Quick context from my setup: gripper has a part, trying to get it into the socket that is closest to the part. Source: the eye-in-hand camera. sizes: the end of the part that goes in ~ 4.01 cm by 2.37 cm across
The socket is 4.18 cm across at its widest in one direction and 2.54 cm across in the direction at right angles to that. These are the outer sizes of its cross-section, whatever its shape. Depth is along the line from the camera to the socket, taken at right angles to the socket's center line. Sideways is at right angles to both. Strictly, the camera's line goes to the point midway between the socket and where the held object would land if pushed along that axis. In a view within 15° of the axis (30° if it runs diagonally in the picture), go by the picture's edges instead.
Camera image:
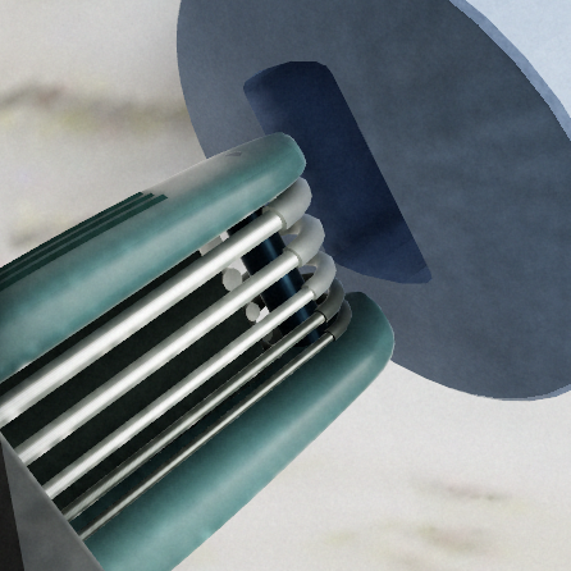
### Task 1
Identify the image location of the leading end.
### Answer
(328, 228)
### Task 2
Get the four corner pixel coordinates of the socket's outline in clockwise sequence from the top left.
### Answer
(236, 77), (321, 51), (440, 292), (334, 268)
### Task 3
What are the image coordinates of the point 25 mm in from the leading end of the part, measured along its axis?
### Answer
(199, 319)
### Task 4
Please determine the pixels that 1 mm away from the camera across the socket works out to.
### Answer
3.1
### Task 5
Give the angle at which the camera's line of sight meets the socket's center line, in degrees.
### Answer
59
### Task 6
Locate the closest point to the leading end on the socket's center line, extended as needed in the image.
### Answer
(284, 204)
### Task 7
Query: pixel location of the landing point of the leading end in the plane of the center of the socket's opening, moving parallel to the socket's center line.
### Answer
(375, 196)
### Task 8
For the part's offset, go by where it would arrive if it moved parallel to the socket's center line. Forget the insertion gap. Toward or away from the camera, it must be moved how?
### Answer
Away from the camera
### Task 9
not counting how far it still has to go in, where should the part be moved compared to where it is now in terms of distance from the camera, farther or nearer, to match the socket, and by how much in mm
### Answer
farther, 6.8 mm
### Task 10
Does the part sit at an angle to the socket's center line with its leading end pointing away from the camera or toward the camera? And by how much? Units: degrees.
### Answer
0°
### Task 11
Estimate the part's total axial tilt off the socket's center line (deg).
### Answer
0
